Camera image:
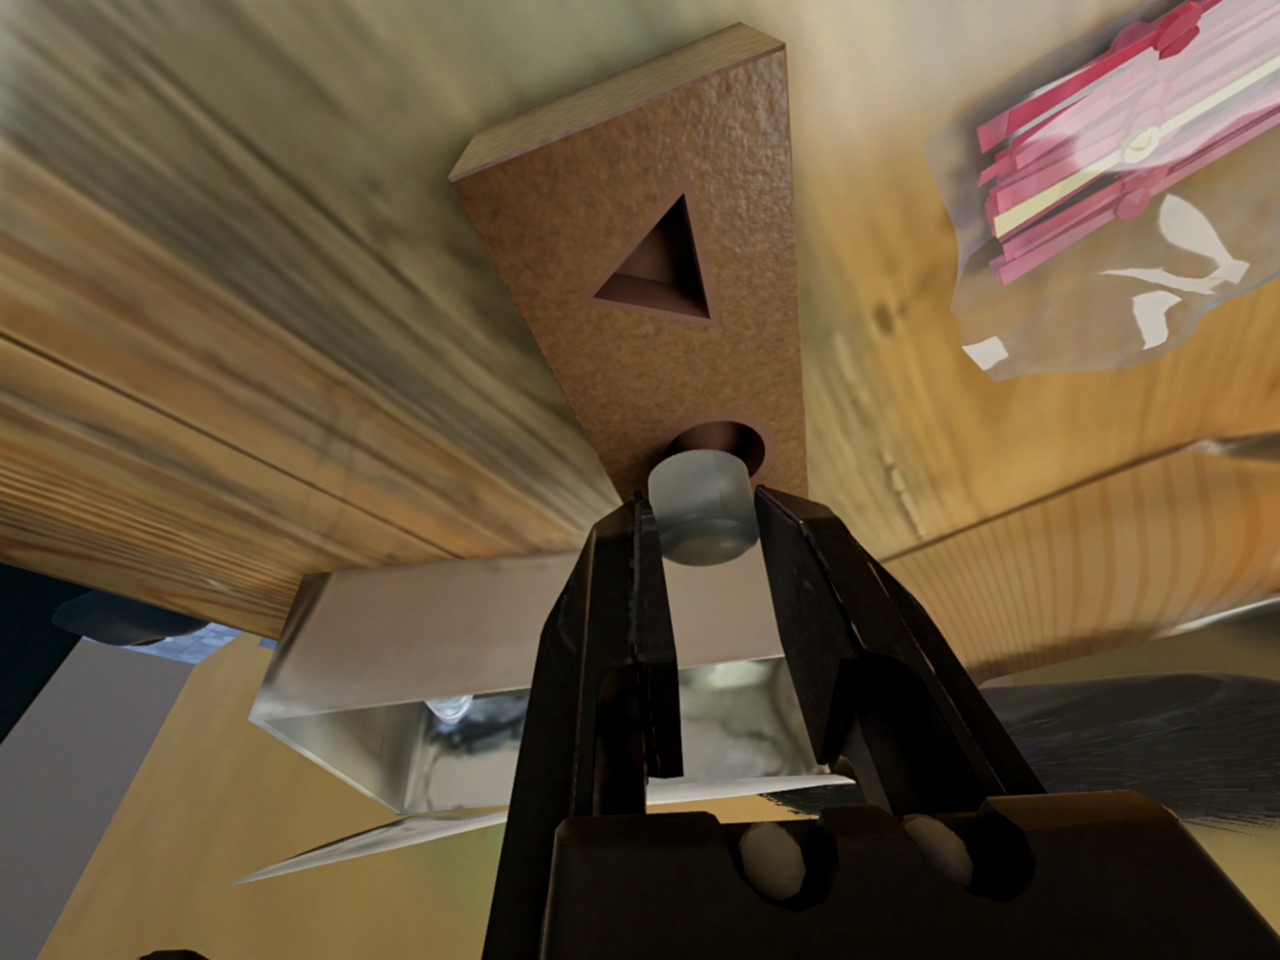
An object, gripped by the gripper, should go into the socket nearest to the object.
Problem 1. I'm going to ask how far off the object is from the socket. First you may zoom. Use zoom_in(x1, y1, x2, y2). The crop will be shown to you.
zoom_in(560, 320, 830, 590)
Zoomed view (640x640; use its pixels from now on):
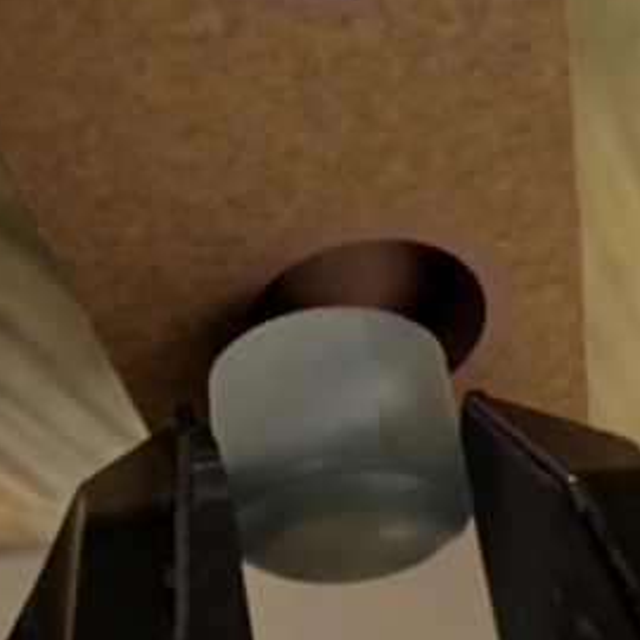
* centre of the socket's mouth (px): (362, 332)
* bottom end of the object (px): (325, 373)
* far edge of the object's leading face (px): (341, 430)
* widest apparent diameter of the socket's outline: 250 px
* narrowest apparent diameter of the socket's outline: 168 px
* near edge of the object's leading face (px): (307, 306)
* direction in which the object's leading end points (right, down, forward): [-0.04, -0.84, 0.55]
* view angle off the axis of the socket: 47 degrees
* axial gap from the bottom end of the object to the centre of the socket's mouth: 0.0040 m
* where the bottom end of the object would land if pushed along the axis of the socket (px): (319, 343)

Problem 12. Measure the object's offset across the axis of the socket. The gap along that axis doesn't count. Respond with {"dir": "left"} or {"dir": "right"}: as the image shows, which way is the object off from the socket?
{"dir": "left"}

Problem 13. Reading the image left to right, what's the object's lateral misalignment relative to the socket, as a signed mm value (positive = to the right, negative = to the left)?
-4.2 mm

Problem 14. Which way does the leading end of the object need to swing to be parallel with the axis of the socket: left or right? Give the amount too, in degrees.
left, 4 degrees

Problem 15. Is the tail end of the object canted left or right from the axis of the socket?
left

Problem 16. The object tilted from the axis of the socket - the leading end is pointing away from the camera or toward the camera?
toward

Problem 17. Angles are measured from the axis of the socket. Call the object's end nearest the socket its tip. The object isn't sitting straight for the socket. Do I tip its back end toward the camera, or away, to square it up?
Toward
